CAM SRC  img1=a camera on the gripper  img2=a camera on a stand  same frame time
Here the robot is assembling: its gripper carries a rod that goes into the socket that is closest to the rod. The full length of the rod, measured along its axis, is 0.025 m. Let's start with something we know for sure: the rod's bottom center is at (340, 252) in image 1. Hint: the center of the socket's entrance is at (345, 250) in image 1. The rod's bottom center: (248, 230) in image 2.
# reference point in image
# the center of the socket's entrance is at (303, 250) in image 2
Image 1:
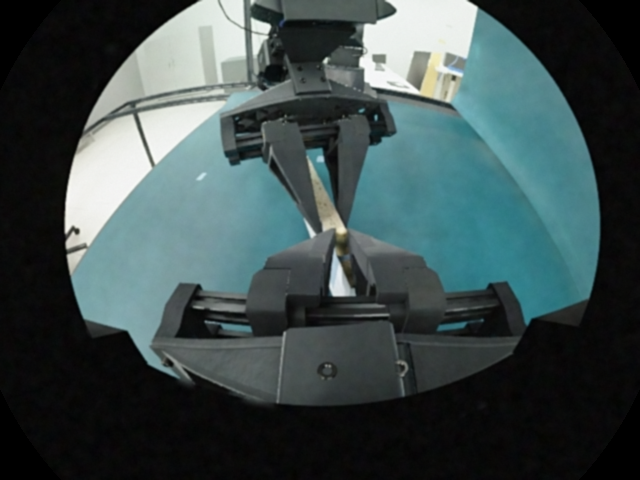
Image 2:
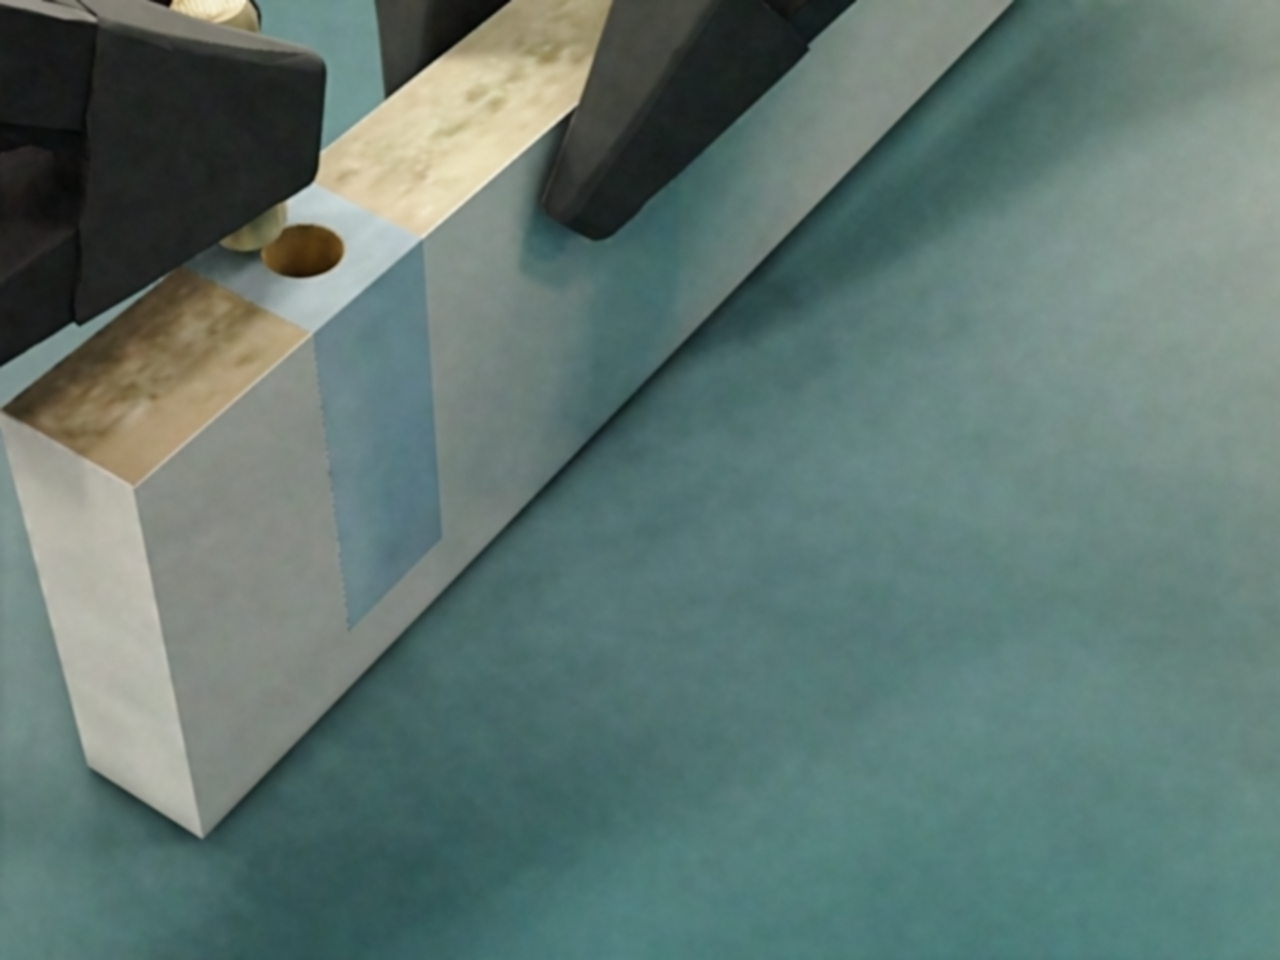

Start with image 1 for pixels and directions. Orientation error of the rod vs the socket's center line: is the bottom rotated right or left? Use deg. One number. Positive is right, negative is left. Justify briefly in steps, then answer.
Bottom at (340, 252)
20 mm back along its center line: (341, 235)
If it were straight, that would be at (343, 235)
The difference has a component of 2.0 px left
At about 1.46 px/mm, that's 2.0 / 1.46 = 1.4 mm
Its top leans asin(1.4 / 20) = 4° that way, so its bottom points right
=> 4
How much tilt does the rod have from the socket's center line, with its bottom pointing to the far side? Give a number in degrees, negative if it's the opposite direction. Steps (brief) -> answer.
If it were straight, the rod would be seen about 38° from end-on
It's seen about 37° from end-on
Its top leans 38 - 37 = 1° to the near side, so its bottom points to the far side
=> 1
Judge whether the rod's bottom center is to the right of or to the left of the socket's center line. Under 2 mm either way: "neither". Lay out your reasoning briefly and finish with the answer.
Bottom at (340, 252), socket at (345, 250)
Gap along the axis ≈ 1.6 mm
Pushed straight in, it lands at (340, 254)
Its miss has a component of 4.3 px left
Scale that way ≈ 1.32 px/mm
Offset = 4.3 / 1.32 = 3.3 mm
=> Left
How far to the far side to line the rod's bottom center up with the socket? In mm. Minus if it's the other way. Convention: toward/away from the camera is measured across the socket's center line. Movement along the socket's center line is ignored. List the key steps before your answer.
Image 1: bottom at (340, 252), socket at (345, 250)
Image 2: bottom at (248, 230), socket at (303, 250)
Let g be the gap along the axis, d the offset away from image 1's camera, and s the offset to the right in image 1
s ≈ -3.3 mm
In image 1 it looks -2.3 mm out along the axis: 0.63 g + 0.78 d + 0.01 s = -2.3
In image 2 it looks -5.0 mm across the axis (right is positive): 0.95 d + 0.32 s = -5.0
Solving: g = 1.5 mm, d = -4.2 mm
=> 4.2
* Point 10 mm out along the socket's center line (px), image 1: (346, 242)
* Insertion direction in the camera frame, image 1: [-0.04, 0.65, 0.76]
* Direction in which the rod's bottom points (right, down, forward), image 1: [0.04, 0.64, 0.77]
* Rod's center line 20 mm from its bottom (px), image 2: (216, 50)
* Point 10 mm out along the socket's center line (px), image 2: (295, 168)
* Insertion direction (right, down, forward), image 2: [-0.05, 0.69, 0.73]
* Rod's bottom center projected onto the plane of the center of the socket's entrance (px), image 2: (250, 242)
